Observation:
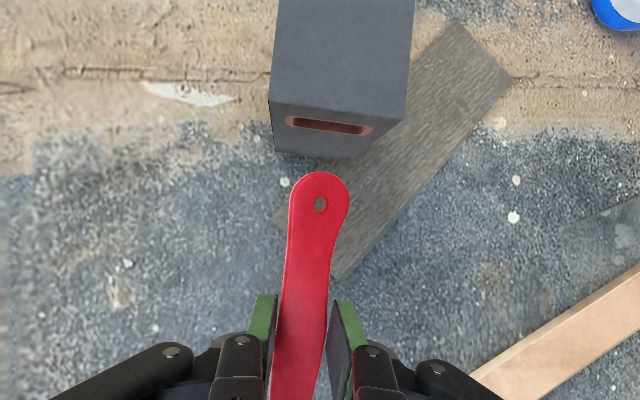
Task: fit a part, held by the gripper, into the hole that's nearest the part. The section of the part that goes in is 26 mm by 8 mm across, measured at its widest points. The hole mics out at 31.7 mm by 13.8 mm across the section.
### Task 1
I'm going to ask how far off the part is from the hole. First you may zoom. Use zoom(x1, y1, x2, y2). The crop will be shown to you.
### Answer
zoom(200, 40, 560, 400)
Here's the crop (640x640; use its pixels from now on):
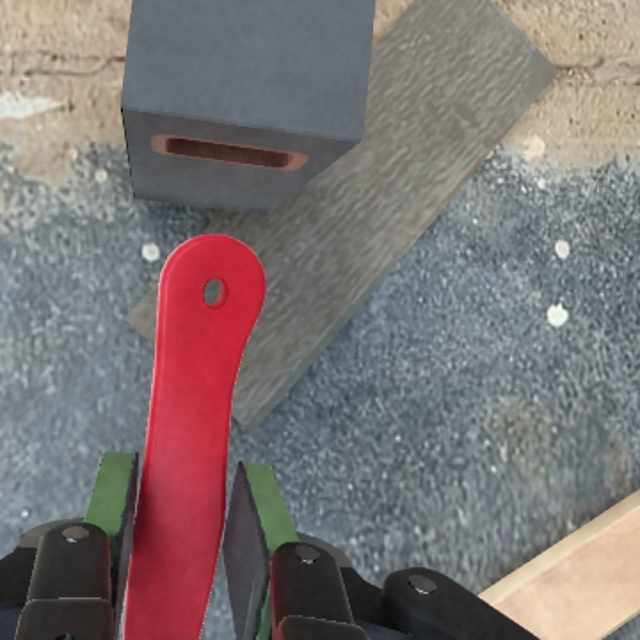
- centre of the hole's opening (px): (228, 153)
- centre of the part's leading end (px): (220, 234)
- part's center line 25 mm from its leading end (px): (206, 336)
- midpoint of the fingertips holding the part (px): (182, 502)
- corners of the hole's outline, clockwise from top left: (165, 136), (297, 154), (284, 168), (164, 152)
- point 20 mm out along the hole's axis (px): (220, 233)
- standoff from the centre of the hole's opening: 20.7 mm
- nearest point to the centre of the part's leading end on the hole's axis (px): (219, 236)
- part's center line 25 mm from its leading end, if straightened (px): (209, 337)

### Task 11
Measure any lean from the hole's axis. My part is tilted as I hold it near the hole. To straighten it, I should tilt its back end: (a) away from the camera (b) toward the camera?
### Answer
b

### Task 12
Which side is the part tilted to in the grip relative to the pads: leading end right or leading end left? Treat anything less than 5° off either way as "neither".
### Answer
neither

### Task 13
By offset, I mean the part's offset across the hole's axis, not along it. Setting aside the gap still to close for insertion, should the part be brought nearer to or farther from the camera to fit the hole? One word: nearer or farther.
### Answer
farther

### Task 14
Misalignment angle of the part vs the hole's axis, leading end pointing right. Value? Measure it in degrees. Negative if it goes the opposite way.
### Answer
2

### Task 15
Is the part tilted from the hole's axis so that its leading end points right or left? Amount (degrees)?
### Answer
right, 2°

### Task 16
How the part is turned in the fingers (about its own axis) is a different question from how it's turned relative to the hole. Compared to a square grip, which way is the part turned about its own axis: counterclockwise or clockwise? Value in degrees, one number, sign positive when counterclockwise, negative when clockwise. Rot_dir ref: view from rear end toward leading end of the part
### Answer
-7
